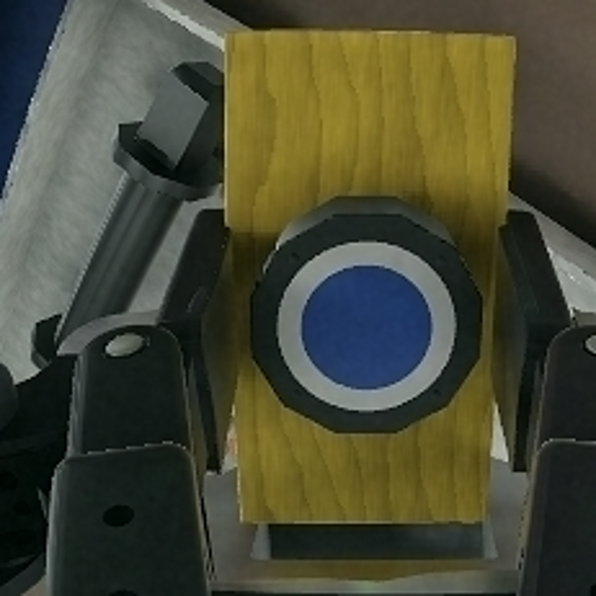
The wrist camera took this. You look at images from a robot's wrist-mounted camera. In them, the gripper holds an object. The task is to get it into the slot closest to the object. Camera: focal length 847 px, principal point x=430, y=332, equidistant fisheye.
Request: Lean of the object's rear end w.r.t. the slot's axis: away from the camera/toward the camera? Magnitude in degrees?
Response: toward, 1°
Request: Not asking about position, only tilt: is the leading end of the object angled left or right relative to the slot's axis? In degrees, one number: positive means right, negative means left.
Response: -1
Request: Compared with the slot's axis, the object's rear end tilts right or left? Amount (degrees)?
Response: right, 1°
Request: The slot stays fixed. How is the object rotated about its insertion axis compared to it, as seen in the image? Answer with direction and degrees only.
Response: counterclockwise 3 degrees
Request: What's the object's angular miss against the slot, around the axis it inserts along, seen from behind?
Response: 3 degrees counterclockwise
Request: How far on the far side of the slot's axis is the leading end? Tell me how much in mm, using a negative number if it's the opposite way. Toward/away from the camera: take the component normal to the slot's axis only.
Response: 1
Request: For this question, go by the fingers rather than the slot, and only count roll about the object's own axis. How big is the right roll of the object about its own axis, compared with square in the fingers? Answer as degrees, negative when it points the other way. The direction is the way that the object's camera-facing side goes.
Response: 1
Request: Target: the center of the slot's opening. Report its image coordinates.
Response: x=374, y=530
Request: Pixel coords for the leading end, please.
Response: x=363, y=497
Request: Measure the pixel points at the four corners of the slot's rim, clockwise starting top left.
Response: x=264, y=504, x=486, y=503, x=497, y=558, x=249, y=558
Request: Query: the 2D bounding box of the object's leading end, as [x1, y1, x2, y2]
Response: [240, 471, 486, 524]
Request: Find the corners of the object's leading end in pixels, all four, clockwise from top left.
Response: x=252, y=471, x=472, y=471, x=486, y=523, x=240, y=524
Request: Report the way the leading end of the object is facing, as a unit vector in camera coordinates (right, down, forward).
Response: [-0.03, 0.95, 0.32]
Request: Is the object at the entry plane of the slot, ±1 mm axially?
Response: no
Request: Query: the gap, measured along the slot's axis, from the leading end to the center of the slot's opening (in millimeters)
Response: 6 mm
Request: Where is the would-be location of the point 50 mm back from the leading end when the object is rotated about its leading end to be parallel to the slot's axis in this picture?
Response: x=358, y=203
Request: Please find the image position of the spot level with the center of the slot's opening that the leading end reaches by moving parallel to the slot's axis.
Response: x=363, y=527
